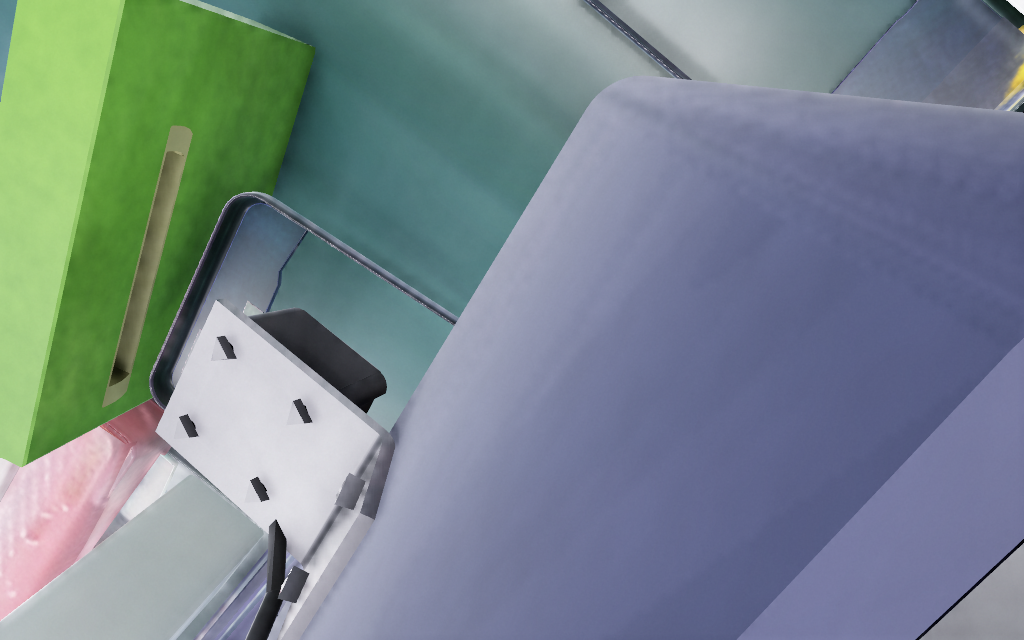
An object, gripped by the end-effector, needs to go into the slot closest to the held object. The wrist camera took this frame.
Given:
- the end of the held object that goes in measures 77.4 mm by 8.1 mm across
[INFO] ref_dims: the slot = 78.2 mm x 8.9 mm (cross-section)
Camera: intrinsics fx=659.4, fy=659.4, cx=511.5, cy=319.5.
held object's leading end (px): (192, 291)
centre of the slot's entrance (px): (146, 273)
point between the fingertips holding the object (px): (496, 343)
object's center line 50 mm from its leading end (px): (332, 383)
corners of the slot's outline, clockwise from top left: (166, 151), (186, 151), (128, 378), (108, 387)
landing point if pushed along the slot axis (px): (141, 268)
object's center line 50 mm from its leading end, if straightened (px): (343, 360)

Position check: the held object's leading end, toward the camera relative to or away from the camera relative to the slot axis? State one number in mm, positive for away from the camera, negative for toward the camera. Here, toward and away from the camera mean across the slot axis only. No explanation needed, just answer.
-4

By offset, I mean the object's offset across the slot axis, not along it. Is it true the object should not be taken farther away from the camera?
No

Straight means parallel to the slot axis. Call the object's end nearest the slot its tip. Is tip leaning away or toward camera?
toward

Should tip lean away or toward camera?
away

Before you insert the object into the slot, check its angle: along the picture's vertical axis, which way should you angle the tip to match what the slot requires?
Down

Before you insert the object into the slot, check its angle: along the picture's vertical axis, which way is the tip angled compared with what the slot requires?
Up
